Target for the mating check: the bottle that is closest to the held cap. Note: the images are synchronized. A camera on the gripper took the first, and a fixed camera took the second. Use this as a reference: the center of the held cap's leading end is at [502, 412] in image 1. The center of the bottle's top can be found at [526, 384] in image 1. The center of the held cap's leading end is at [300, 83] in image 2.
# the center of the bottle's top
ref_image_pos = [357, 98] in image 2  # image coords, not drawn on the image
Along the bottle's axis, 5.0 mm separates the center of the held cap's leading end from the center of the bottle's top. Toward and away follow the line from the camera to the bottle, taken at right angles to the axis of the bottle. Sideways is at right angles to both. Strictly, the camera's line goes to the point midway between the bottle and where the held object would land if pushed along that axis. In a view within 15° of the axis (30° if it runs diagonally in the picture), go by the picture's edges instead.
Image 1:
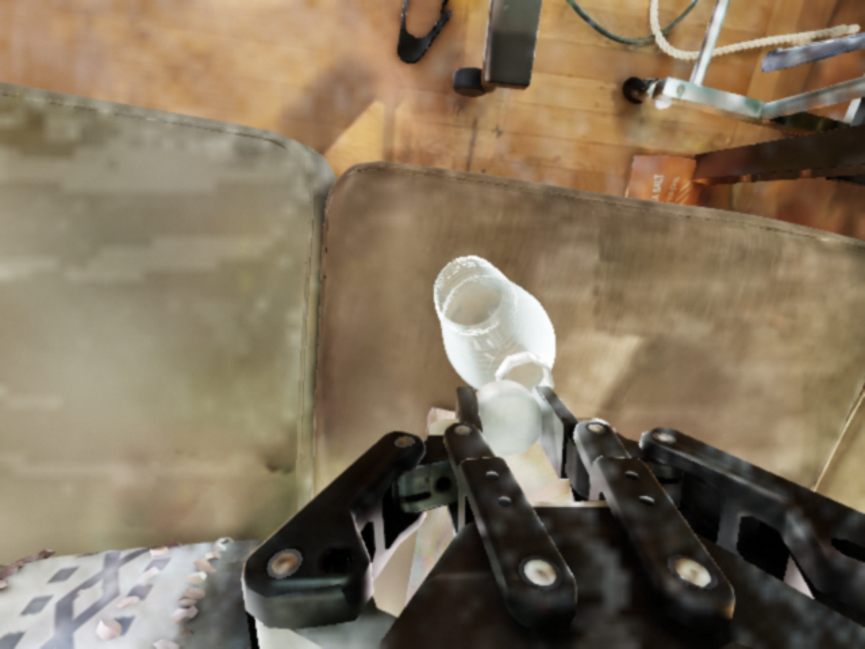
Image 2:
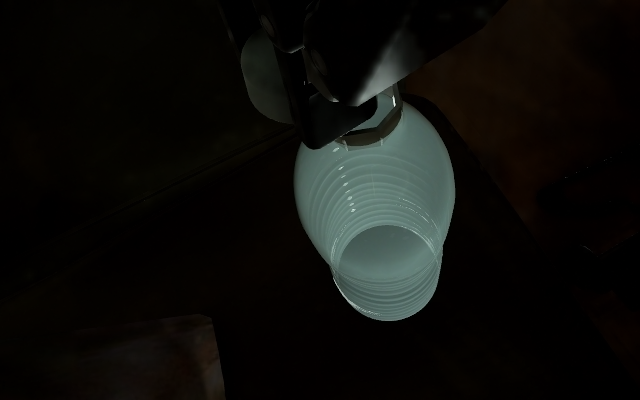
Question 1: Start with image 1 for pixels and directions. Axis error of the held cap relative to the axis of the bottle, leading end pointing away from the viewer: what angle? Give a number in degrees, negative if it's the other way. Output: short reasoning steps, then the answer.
If it were straight, the held cap would be seen about 33° from end-on
It's seen about 24° from end-on
Its tail end leans 33 - 24 = 9° toward the viewer, so its leading end points away from the viewer
Answer: 9

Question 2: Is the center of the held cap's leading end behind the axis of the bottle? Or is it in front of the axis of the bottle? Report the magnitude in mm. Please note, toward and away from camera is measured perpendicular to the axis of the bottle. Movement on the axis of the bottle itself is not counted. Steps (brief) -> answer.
Image 1: leading end at [502, 412], bottle at [526, 384]
Image 2: leading end at [300, 83], bottle at [357, 98]
Let g be the gap along the axis, d the offset away from image 1's camera, and s the offset to the right in image 1
s ≈ -15.0 mm
In image 1 it looks 5.2 mm out along the axis: 0.51 g + 0.86 d + 0.07 s = 5.2
In image 2 it looks 7.2 mm out along the axis: 0.59 g - 0.65 d - 0.47 s = 7.2
Solving: g = 5.0 mm, d = 4.3 mm
Answer: behind, 4.3 mm
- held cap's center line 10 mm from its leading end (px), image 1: [507, 421]
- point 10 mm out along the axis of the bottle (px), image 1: [533, 395]
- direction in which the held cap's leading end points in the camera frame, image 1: [-0.01, -0.15, 0.99]
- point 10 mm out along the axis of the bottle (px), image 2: [353, 75]
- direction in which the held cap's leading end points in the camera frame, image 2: [0.06, 0.51, 0.86]
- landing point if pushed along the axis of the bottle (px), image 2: [304, 94]
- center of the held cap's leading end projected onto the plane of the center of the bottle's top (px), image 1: [499, 406]

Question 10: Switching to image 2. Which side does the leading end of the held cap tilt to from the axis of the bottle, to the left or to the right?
left

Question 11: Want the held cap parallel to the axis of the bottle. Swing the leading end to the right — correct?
yes

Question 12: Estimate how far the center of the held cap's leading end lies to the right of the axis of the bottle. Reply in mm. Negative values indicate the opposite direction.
-14.2
